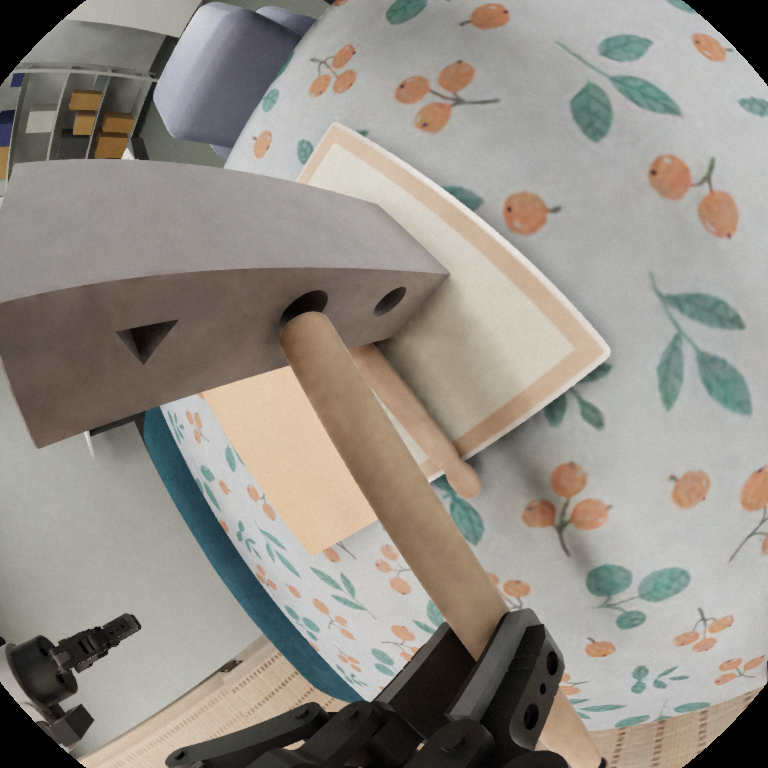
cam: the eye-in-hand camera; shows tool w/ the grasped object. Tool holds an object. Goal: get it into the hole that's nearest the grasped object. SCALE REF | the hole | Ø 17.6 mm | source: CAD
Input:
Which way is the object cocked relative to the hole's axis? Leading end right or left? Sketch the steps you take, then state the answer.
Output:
Leading end at [298, 322]
50 mm back along its center line: [384, 470]
If it were straight, that would be at [403, 457]
The difference has a component of 22.4 px left
At about 3.73 px/mm, that's 22.4 / 3.73 = 6.0 mm
Its rear end leans asin(6.0 / 50) = 7° that way, so its leading end points right
Final answer: Right
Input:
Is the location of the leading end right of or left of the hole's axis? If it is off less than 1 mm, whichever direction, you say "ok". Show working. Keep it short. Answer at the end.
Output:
Leading end at [298, 322], hole at [304, 311]
Gap along the axis ≈ 1.7 mm
Pushed straight in, it lands at [295, 318]
Its miss has a component of 10.7 px left
Scale that way ≈ 3.3 px/mm
Offset = 10.7 / 3.3 = 3.2 mm
Final answer: Left
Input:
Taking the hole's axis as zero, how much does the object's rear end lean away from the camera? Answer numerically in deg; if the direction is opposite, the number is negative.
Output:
-1
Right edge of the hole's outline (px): [327, 294]
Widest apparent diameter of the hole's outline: 58 px
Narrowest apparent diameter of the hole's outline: 27 px
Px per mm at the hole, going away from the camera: 1.6
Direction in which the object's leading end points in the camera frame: [-0.52, -0.83, 0.21]
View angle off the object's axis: 61°
